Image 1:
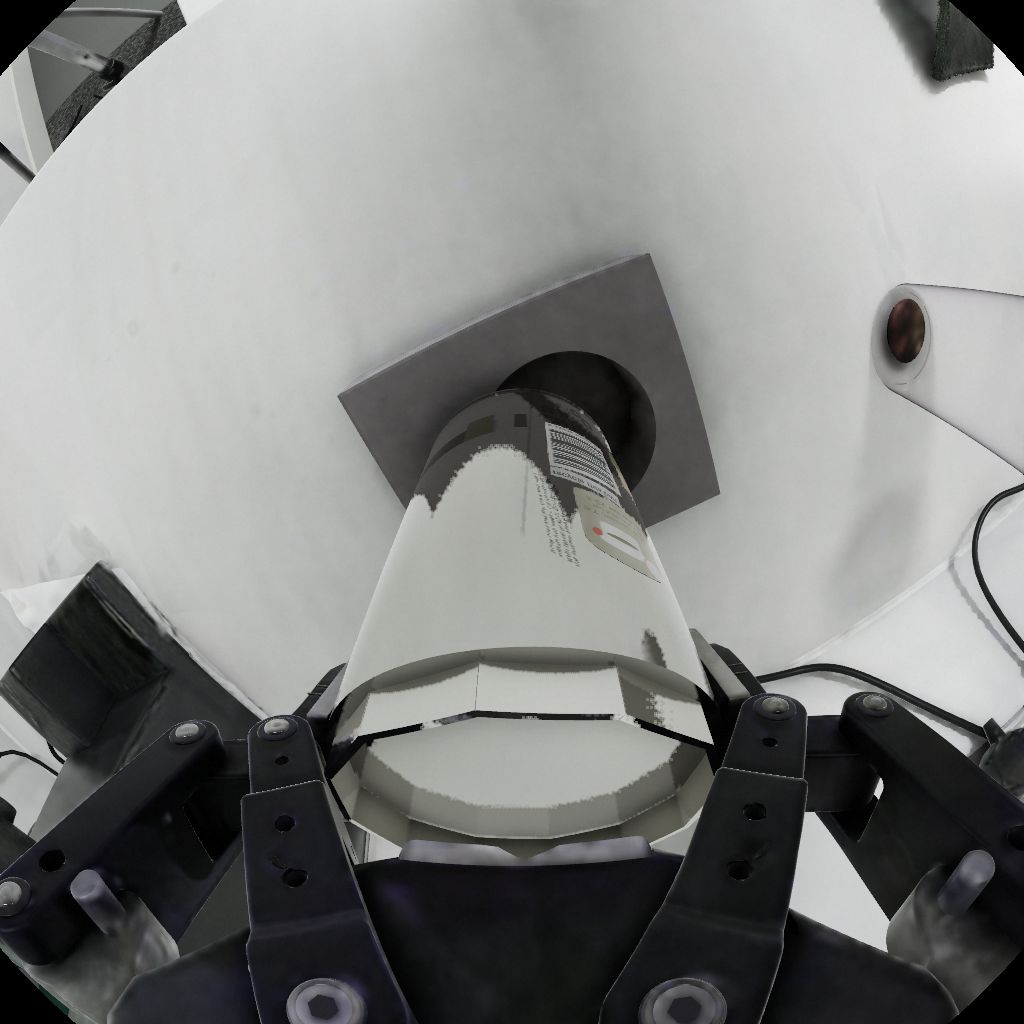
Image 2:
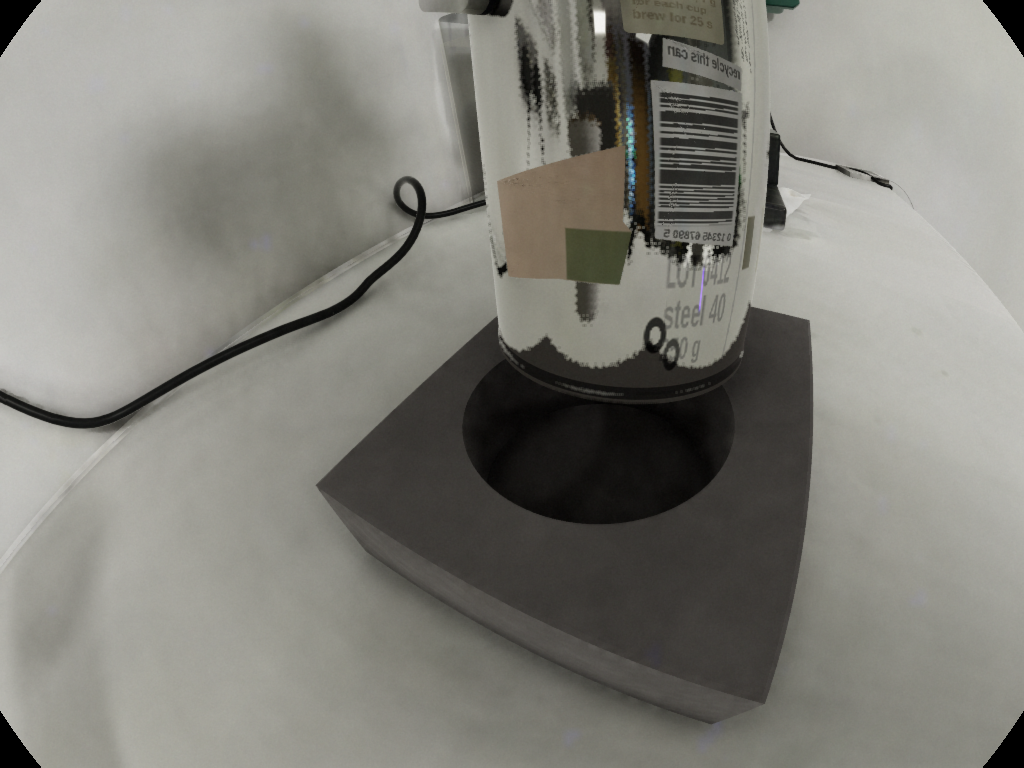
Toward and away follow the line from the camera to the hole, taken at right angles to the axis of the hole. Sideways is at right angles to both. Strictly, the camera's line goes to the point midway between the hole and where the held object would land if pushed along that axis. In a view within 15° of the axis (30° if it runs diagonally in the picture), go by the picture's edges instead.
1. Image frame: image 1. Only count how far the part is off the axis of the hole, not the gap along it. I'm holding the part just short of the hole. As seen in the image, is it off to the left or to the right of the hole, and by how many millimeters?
To the left, 24 mm
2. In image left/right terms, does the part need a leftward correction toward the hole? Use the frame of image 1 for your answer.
No
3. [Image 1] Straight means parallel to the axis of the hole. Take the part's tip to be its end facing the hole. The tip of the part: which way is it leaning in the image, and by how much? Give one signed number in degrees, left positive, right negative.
-6°
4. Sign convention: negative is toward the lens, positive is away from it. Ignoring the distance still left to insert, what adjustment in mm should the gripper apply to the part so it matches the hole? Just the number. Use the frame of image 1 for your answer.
-3
